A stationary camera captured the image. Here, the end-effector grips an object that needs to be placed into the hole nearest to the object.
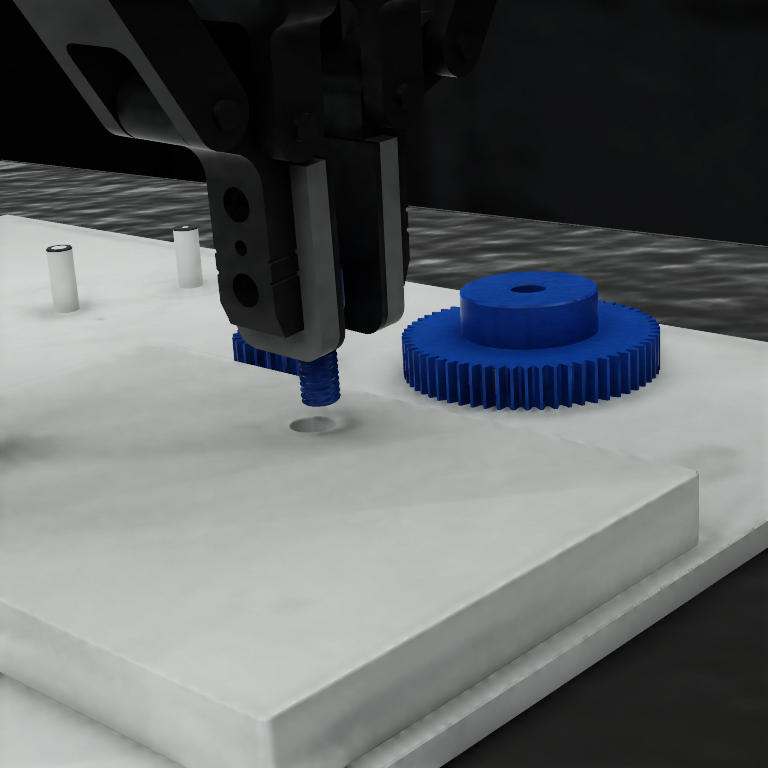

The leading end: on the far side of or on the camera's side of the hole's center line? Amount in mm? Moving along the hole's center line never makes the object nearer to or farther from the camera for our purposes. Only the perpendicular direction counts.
far side, 2 mm
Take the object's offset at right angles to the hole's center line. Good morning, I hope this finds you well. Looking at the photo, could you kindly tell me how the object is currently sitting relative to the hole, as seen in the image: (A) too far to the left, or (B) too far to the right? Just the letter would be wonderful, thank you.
B
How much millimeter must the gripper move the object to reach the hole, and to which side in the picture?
2 mm to the left
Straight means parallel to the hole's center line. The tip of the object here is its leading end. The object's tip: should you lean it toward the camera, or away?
toward
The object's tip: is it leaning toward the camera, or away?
away
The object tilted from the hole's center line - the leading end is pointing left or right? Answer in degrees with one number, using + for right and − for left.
0
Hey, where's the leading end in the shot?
(321, 398)
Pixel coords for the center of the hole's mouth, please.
(313, 423)
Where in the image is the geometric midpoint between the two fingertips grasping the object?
(319, 297)
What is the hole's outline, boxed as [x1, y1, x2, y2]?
[290, 415, 335, 431]
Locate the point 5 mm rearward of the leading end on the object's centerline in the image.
(319, 375)
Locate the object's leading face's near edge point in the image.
(321, 406)
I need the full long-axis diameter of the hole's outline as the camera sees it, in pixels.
46 px
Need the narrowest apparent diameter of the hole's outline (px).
15 px
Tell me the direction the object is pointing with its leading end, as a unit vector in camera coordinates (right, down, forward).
[0.06, 0.91, 0.40]
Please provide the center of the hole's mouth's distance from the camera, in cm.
30.1 cm
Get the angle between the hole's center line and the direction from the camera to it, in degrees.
71°
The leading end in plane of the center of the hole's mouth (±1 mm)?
no
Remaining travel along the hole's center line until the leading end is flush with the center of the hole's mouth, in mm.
4 mm
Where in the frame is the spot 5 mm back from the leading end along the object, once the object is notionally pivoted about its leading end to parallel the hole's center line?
(319, 374)
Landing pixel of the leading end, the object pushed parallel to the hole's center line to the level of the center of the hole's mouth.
(322, 419)
